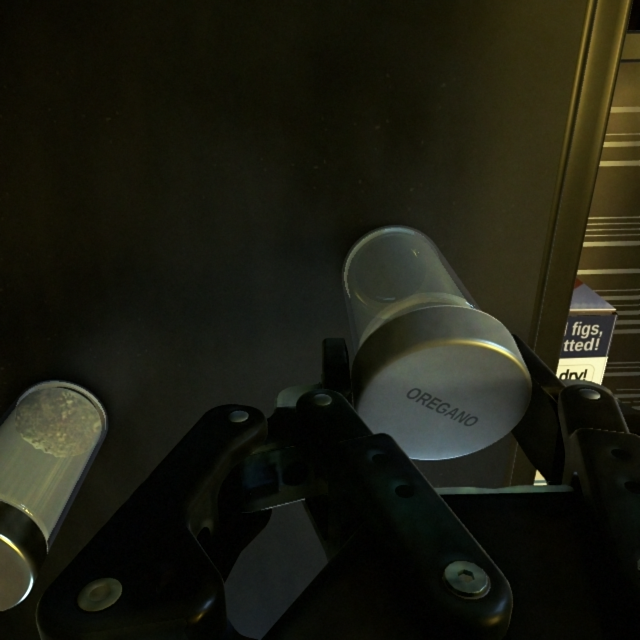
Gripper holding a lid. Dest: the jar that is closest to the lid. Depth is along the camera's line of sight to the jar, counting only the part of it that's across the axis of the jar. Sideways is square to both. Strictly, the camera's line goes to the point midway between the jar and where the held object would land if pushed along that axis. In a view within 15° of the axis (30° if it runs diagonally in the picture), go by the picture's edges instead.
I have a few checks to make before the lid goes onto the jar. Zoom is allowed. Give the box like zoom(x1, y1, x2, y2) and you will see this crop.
zoom(220, 190, 510, 480)
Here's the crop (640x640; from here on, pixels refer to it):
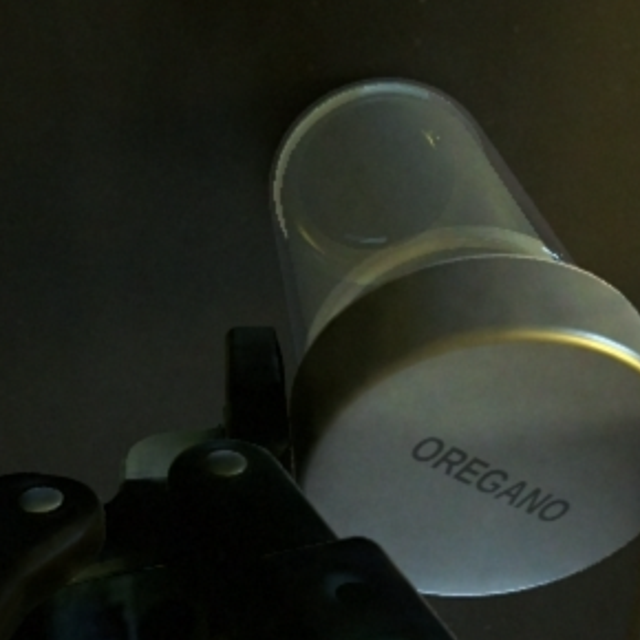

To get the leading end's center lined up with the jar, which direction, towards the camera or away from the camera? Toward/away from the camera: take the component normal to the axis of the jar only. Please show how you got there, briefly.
Leading end at [470, 396], jar at [458, 374]
Gap along the axis ≈ 20.4 mm
Pushed straight on, it lands at [437, 318]
Its miss has a component of 58.9 px towards the camera
Scale that way ≈ 6.13 px/mm
Offset = 58.9 / 6.13 = 9.6 mm
Answer: away

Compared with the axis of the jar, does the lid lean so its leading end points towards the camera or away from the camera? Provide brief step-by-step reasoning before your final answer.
If it were straight, the lid would be seen about 34° from end-on
It's seen about 46° from end-on
Its back end leans 46 - 34 = 12° away from the camera, so its leading end points towards the camera
Answer: towards

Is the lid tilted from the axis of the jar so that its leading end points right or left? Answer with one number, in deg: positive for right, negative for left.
6

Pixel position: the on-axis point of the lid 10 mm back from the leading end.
[485, 455]

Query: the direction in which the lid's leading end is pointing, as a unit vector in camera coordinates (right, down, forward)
[-0.02, -0.63, 0.78]

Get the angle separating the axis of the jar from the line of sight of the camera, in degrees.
33

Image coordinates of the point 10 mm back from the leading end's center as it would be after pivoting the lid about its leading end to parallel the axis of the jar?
[489, 441]

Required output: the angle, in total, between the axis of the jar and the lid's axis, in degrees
13
